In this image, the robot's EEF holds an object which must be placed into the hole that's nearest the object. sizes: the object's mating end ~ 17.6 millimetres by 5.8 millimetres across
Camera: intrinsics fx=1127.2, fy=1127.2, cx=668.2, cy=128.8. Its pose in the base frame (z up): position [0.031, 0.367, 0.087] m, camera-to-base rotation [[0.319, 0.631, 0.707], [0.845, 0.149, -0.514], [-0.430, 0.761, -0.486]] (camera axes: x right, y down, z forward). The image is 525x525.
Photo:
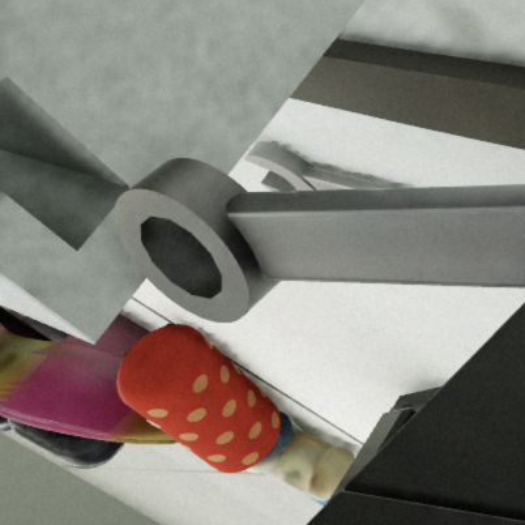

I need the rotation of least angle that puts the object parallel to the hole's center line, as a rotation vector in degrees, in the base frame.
[9, 0, -8]

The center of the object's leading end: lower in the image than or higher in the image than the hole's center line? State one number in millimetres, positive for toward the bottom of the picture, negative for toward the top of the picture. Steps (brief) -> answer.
Leading end at [151, 241], hole at [43, 167]
Gap along the axis ≈ 22.7 mm
Pushed straight in, it lands at [36, 204]
Its miss has a component of 37.4 px toward the bottom of the picture
Scale that way ≈ 8.48 px/mm
Offset = 37.4 / 8.48 = 4.4 mm
Answer: 4.4

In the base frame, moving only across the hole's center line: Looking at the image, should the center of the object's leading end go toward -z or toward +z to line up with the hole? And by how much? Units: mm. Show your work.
Move toward the bottom of the picture ≈ -4.4 mm, along [0.35, 0.00, 0.94]
Move further from the camera ≈ -1.1 mm, along [0.94, 0.00, -0.35]
z: -4.4 × 0.94 + -1.1 × -0.35 = -3.8 mm
Answer: 3.8 mm -z

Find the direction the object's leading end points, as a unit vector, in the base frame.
[0.14, -0.98, 0.15]

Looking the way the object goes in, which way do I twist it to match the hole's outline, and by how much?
Counterclockwise, 18°

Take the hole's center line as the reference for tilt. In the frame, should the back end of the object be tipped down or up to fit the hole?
down

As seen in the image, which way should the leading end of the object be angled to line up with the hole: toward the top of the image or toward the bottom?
top

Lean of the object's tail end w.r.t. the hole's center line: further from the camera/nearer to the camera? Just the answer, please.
Nearer

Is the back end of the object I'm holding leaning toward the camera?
Yes.
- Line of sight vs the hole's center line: 31°
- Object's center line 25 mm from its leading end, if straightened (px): [303, 291]
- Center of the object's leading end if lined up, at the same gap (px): [157, 201]
